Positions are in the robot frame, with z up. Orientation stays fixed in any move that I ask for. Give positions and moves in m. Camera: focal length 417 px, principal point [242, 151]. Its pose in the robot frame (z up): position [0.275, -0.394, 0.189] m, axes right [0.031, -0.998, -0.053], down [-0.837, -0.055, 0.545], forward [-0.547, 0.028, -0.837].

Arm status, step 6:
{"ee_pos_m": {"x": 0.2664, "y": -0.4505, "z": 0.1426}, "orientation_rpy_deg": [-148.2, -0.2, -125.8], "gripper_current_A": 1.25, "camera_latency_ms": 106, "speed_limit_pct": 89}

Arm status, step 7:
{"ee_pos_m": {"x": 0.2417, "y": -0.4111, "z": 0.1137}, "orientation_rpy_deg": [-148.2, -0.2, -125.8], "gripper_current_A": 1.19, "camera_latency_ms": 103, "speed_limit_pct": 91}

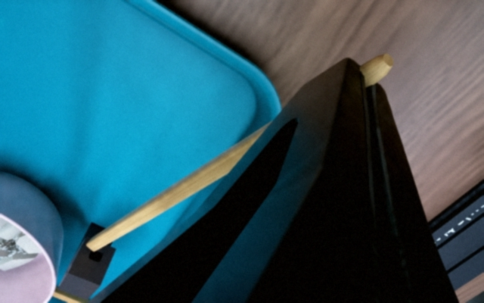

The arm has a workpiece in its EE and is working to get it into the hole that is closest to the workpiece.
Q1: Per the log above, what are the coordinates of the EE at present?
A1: {"x": 0.2417, "y": -0.4111, "z": 0.1137}

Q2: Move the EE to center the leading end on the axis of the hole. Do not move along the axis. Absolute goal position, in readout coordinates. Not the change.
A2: {"x": 0.2383, "y": -0.4148, "z": 0.1170}

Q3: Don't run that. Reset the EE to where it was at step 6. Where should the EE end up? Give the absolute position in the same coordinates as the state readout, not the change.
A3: {"x": 0.2664, "y": -0.4505, "z": 0.1426}

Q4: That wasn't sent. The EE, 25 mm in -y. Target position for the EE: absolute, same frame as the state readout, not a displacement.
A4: {"x": 0.2417, "y": -0.4361, "z": 0.1137}
